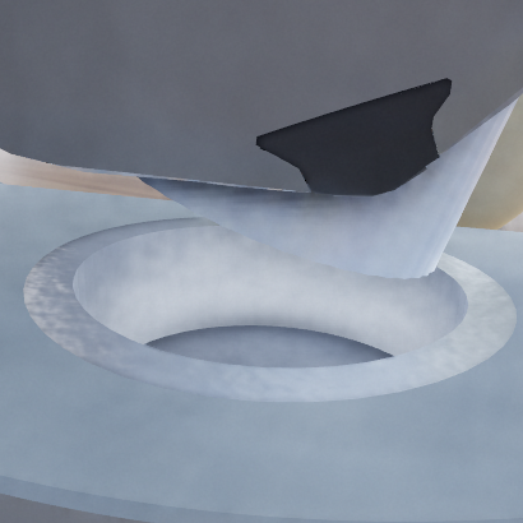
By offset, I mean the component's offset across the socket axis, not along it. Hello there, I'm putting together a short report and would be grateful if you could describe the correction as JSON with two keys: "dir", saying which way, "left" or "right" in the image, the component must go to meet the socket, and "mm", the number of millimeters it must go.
{"dir": "right", "mm": 0.8}
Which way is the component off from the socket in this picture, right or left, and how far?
Left, 0.8 mm
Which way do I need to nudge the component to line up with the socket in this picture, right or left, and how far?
Right, 0.8 mm
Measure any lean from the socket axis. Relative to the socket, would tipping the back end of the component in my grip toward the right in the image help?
No
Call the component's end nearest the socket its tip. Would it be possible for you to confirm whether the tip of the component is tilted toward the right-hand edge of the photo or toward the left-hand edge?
It is tilted toward the left-hand edge.
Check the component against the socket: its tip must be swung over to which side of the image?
Right
